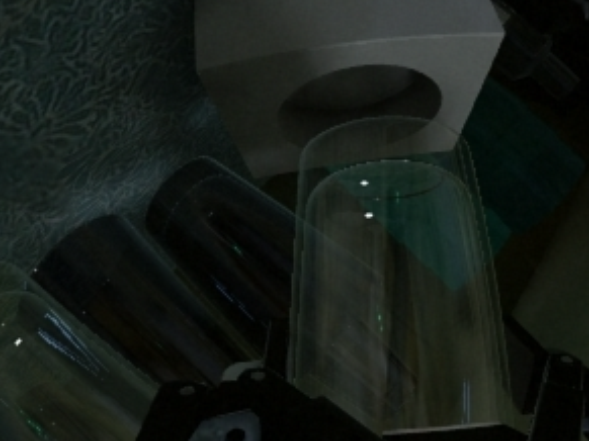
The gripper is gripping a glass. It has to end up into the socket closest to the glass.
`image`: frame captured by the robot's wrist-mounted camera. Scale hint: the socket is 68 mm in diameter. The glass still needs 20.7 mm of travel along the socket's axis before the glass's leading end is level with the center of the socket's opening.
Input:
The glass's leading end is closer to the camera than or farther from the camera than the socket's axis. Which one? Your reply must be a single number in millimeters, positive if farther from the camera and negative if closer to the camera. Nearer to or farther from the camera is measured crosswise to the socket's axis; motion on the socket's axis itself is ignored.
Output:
-5

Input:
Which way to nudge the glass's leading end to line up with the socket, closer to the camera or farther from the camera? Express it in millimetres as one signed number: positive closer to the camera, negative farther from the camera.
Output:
-5

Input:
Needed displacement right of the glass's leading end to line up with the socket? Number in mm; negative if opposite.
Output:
-6

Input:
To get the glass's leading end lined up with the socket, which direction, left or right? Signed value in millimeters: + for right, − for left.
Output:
-6

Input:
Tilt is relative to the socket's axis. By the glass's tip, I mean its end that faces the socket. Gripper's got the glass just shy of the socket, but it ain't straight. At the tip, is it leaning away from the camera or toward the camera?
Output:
Toward

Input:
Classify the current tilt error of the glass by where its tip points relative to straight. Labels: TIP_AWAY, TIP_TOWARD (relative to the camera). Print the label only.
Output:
TIP_TOWARD
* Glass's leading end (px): [384, 150]
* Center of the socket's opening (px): [360, 114]
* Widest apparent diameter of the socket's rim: 169 px
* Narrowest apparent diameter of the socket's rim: 84 px
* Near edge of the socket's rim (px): [347, 67]
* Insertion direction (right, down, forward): [-0.14, -0.98, 0.11]
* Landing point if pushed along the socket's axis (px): [373, 105]
